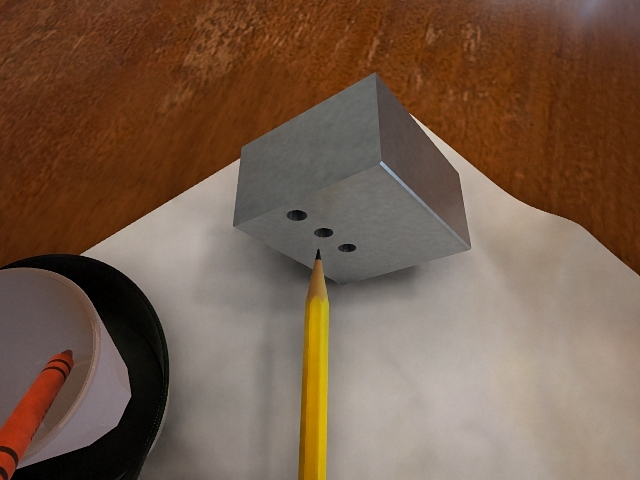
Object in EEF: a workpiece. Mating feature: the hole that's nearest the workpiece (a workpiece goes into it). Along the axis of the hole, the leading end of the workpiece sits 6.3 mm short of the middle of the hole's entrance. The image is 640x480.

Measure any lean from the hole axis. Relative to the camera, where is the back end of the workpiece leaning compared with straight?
Away from the camera
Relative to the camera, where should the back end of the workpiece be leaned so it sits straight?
Toward the camera
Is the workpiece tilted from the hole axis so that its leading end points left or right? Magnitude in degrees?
Right, 1 deg
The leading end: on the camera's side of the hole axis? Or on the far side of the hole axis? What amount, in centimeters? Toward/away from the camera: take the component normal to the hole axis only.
Camera's side, 0.02 cm
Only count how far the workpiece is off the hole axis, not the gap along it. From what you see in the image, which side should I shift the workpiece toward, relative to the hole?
The right
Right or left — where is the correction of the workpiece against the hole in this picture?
Right
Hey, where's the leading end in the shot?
(318, 248)
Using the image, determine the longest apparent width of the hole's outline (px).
19 px
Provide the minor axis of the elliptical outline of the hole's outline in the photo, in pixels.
9 px
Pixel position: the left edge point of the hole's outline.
(313, 232)
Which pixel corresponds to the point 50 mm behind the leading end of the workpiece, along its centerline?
(313, 403)
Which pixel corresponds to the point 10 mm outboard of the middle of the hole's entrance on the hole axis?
(323, 258)
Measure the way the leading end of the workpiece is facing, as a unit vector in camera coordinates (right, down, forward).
[0.03, -0.91, 0.41]
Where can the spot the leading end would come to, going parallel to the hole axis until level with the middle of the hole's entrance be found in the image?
(318, 232)
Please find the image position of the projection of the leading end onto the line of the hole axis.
(323, 248)
